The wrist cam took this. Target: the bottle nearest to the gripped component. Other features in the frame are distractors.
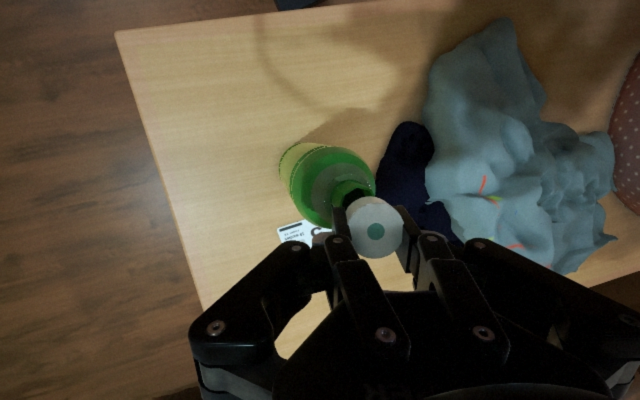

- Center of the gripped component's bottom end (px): (368, 221)
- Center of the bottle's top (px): (358, 205)
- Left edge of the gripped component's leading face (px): (342, 221)
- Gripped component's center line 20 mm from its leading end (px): (375, 231)
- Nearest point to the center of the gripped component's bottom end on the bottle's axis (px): (362, 208)
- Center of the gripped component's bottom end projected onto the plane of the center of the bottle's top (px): (364, 218)
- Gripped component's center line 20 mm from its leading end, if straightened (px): (383, 232)
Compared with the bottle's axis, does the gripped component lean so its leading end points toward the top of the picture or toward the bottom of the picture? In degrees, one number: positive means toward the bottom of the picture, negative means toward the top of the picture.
2.3
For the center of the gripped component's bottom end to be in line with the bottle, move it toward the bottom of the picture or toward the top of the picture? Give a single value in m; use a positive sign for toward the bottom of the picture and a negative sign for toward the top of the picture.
-0.0081
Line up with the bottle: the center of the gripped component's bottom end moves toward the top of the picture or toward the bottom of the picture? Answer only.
Up
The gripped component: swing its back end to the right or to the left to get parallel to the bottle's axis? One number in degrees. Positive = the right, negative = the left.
11.2
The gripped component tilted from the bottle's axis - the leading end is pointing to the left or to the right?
Right
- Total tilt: 11.5°
